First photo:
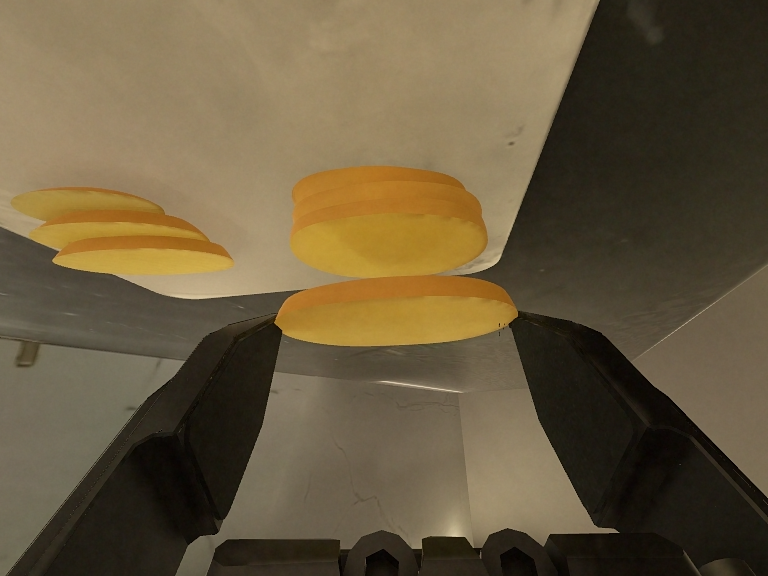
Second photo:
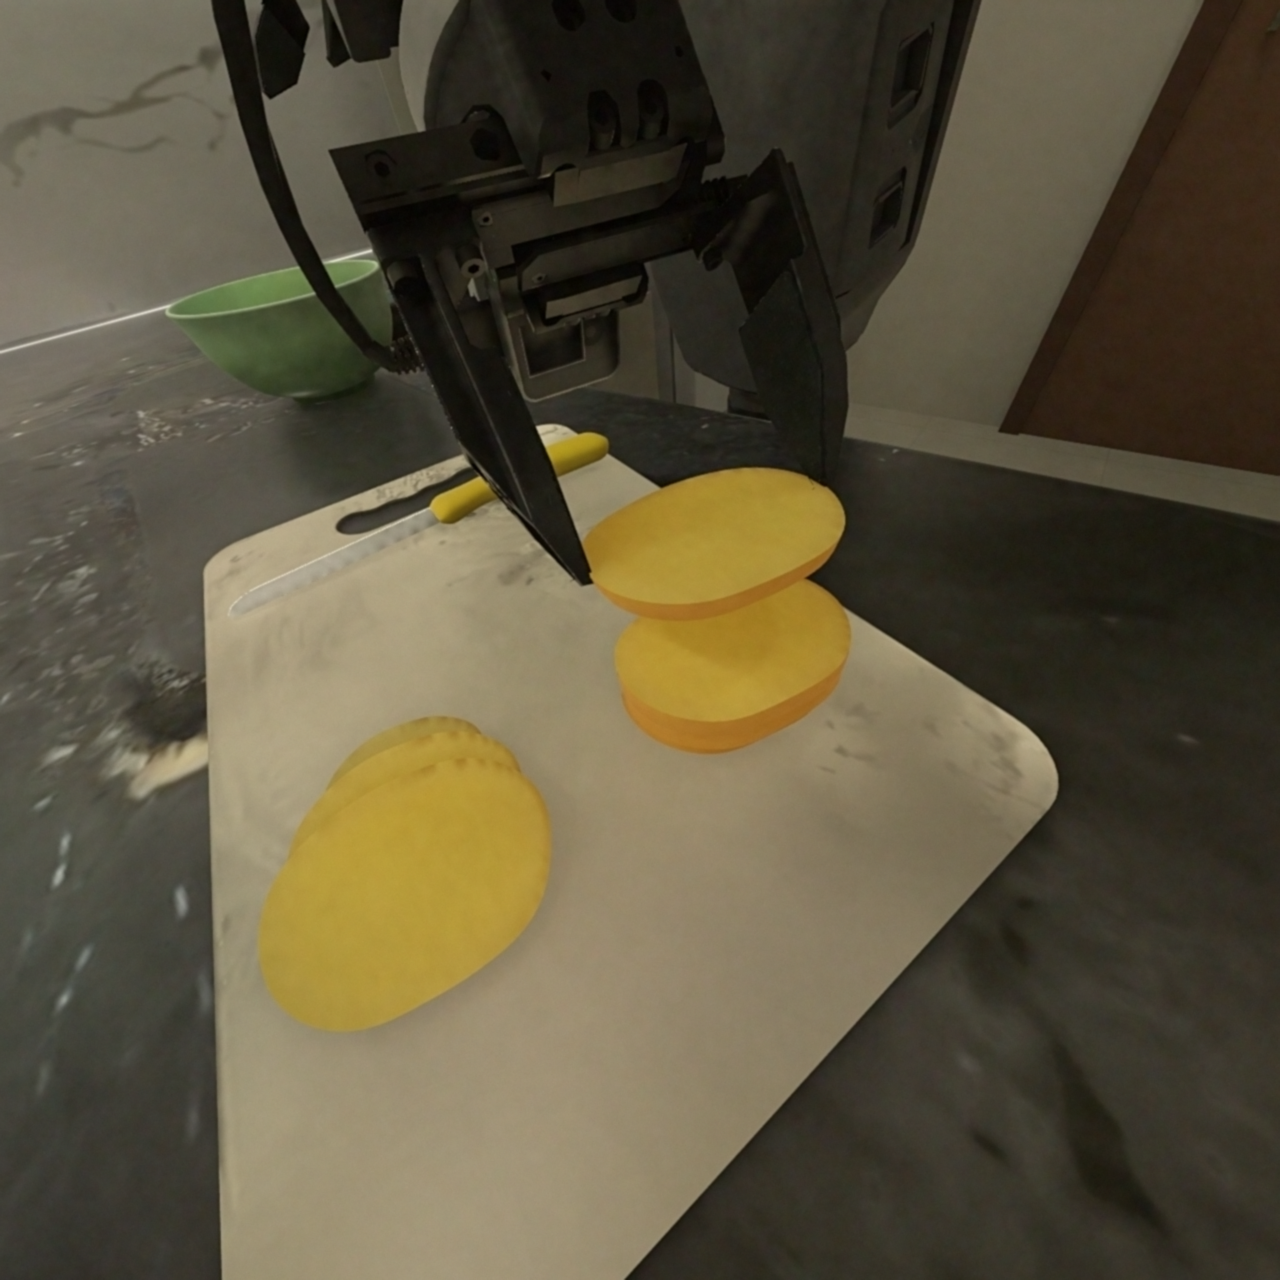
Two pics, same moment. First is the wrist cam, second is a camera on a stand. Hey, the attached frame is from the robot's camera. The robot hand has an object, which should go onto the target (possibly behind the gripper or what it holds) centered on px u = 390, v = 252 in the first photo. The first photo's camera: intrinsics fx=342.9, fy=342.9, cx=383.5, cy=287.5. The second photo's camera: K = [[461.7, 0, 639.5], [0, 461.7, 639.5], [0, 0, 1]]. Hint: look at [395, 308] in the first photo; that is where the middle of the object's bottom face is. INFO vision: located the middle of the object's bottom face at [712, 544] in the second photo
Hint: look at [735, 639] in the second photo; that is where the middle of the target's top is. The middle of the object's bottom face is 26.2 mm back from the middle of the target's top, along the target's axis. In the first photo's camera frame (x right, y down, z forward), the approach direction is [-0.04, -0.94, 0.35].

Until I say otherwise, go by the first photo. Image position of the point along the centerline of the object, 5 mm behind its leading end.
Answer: [396, 324]
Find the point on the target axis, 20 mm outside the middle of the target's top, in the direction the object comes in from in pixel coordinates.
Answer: [392, 303]
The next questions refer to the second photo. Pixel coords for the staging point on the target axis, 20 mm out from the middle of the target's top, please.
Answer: [738, 589]
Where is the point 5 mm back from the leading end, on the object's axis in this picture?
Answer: [712, 529]
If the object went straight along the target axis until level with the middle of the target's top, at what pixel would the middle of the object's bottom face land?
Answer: [711, 611]
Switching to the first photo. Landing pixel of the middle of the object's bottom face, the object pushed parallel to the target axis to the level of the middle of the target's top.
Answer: [391, 235]
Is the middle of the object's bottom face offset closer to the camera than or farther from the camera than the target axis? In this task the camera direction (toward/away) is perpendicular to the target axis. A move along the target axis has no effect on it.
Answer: closer
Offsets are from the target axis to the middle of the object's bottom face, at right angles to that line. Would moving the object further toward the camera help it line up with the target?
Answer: No
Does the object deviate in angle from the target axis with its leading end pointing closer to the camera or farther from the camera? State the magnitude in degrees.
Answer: farther, 2°
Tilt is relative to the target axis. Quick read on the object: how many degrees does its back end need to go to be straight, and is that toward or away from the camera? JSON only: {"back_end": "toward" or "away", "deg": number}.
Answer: {"back_end": "away", "deg": 2}
